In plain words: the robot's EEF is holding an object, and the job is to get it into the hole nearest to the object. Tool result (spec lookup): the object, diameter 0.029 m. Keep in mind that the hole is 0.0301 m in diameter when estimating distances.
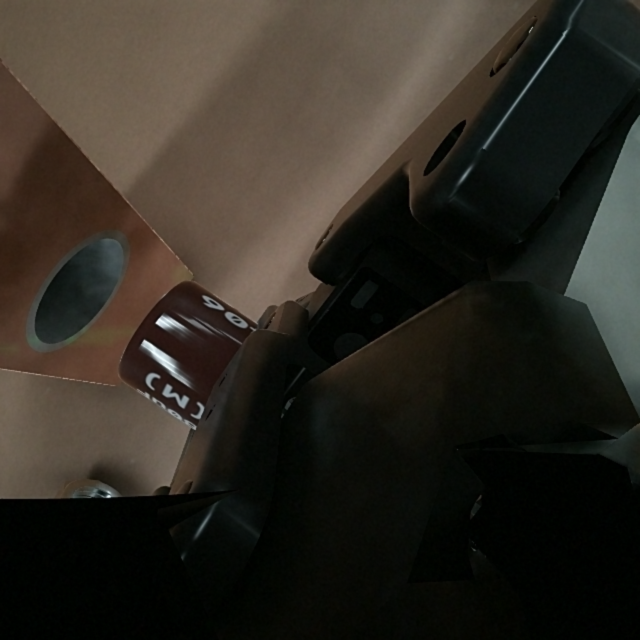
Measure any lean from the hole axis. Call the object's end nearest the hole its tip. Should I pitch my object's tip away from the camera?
Yes.
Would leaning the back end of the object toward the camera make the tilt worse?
No
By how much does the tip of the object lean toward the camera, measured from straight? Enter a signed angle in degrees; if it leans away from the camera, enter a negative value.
5°
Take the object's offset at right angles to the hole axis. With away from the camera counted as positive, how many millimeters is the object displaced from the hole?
-2 mm
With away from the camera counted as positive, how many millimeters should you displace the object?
2 mm
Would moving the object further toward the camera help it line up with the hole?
No
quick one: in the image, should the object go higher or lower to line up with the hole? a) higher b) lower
b
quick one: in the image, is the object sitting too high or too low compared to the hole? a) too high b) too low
a
